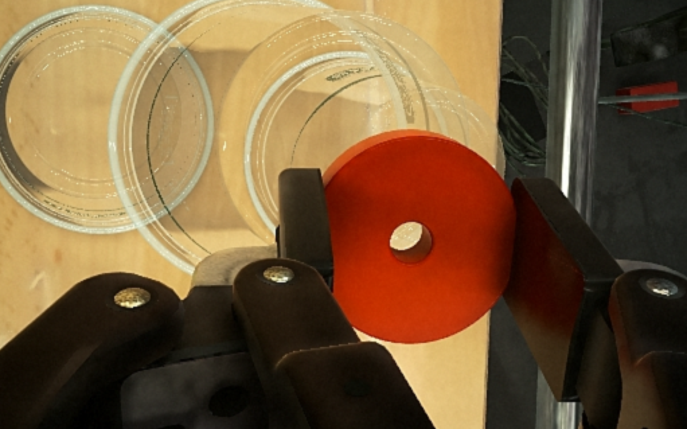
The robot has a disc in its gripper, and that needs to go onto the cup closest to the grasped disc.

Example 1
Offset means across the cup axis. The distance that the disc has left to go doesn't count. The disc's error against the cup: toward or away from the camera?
Away

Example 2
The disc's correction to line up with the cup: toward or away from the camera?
Toward

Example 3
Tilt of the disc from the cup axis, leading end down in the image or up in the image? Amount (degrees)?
Up, 9°

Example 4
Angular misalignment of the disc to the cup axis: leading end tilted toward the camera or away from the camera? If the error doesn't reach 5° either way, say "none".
Away

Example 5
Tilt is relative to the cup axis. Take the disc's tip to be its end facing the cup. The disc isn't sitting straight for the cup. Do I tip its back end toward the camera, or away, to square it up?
Away

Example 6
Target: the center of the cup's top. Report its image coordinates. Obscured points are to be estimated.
(346, 142)

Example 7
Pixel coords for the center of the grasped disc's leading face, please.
(405, 229)

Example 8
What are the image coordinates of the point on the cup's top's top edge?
(363, 39)

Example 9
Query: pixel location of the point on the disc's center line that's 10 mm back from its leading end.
(415, 243)

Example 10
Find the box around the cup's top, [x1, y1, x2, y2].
[244, 38, 443, 244]

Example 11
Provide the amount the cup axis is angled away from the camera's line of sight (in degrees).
14°

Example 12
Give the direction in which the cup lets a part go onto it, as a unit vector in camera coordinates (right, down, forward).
[-0.22, -0.09, 0.97]

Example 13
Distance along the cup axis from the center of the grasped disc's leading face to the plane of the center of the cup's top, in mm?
Unclear when looking along the axis: probably 10 to 29 mm. A look from the side would help.

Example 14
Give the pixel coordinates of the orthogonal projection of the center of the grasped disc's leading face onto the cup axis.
(373, 142)

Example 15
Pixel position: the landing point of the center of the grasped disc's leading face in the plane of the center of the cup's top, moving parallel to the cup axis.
(375, 220)

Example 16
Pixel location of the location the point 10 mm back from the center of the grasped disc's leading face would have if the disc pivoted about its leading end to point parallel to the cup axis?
(423, 235)
